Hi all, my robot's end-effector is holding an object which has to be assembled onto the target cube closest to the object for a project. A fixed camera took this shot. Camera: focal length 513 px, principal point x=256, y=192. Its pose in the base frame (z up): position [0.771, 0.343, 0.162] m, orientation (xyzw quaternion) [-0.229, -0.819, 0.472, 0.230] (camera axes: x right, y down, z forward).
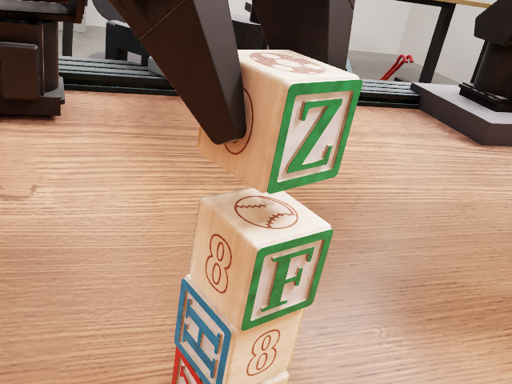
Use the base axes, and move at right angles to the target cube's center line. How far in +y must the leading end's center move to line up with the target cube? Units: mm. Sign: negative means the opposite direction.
3
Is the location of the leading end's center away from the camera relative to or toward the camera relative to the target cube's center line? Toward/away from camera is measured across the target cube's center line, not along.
Away
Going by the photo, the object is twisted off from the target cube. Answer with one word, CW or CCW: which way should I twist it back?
CW
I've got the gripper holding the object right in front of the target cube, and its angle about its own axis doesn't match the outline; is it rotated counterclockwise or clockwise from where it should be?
It's rotated 6° counterclockwise from where it should be.
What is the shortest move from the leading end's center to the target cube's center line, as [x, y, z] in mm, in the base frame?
[-0.7, 2.9, 0.0]
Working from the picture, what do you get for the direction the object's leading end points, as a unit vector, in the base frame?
[0.02, 0.00, -1.00]
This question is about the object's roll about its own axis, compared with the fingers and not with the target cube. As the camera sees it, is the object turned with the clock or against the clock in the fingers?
against
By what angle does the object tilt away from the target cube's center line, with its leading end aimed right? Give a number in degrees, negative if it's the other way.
-1
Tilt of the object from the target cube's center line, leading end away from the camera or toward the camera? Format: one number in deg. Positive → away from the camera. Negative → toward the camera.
-1
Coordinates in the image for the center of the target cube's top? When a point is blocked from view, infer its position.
x=266, y=211
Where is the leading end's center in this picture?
x=266, y=164
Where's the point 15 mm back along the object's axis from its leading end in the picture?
x=276, y=115
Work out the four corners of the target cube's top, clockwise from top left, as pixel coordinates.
x=197, y=196, x=274, y=181, x=336, y=225, x=257, y=248
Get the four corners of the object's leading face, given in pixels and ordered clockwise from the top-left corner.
x=194, y=151, x=268, y=139, x=337, y=177, x=264, y=197
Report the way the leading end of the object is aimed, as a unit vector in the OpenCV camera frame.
[-0.18, 0.88, 0.44]
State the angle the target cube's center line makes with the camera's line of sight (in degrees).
62
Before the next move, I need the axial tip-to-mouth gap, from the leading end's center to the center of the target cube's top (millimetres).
14
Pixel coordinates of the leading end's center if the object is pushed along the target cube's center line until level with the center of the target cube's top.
x=258, y=206
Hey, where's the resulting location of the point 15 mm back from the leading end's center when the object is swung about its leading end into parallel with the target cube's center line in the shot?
x=276, y=115
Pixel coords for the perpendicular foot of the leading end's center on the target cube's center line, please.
x=275, y=168
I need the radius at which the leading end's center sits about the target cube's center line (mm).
3
